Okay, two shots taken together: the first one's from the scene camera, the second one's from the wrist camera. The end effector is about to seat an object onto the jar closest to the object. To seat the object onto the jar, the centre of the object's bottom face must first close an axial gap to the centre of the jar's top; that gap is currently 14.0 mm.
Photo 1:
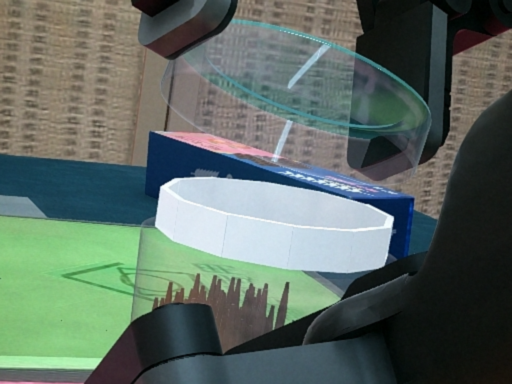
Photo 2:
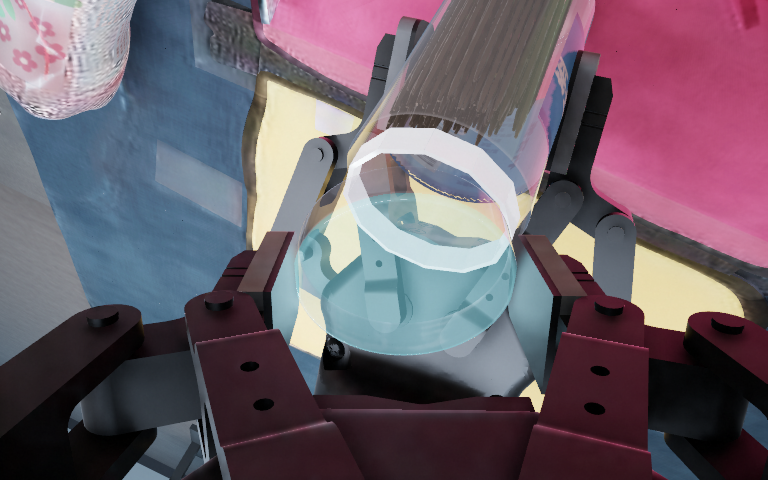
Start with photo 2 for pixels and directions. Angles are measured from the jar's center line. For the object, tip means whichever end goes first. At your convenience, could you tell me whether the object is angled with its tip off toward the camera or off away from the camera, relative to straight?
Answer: Away
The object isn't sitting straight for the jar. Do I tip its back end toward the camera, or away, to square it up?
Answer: Away
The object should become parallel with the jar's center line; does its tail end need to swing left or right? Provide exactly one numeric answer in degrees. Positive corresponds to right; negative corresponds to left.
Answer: -17.6
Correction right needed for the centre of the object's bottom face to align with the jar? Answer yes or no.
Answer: Yes
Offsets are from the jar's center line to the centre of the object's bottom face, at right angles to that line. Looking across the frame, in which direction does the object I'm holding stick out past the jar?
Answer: To the left.
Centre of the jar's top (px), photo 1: (278, 201)
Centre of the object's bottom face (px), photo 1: (285, 133)
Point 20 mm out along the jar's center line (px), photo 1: (293, 104)
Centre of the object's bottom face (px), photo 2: (404, 253)
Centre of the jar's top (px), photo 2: (424, 216)
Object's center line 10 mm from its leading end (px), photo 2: (404, 280)
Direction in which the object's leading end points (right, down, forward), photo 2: [0.01, -0.65, 0.76]
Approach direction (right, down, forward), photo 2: [0.37, -0.73, 0.57]
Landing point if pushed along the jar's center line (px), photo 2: (422, 214)
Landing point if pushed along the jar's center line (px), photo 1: (275, 200)
